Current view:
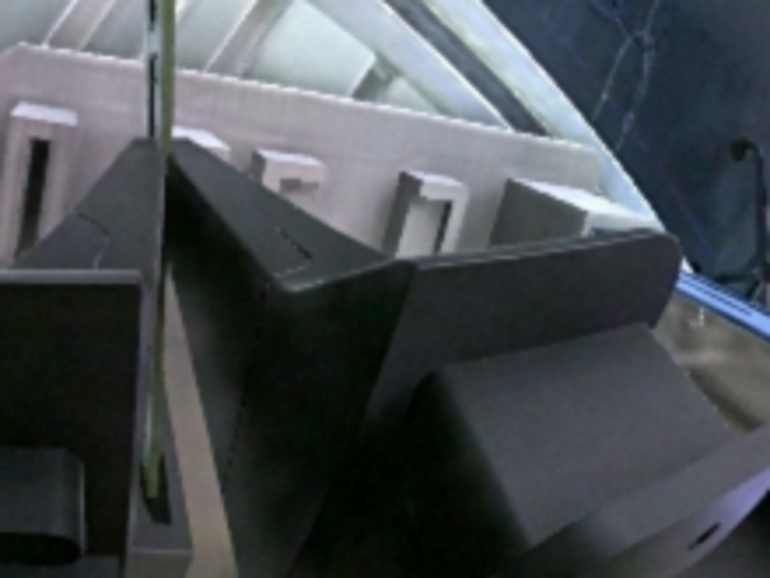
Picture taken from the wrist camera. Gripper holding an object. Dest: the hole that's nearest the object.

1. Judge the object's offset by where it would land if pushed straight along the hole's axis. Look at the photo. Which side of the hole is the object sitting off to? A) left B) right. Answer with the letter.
A

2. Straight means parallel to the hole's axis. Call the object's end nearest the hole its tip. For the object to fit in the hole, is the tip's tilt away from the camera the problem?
Yes

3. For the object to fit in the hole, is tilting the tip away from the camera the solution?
No

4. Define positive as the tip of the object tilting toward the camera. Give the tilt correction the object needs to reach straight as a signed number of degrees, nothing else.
7

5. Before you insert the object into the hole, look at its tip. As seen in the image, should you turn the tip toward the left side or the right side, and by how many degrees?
The left side, 9 degrees
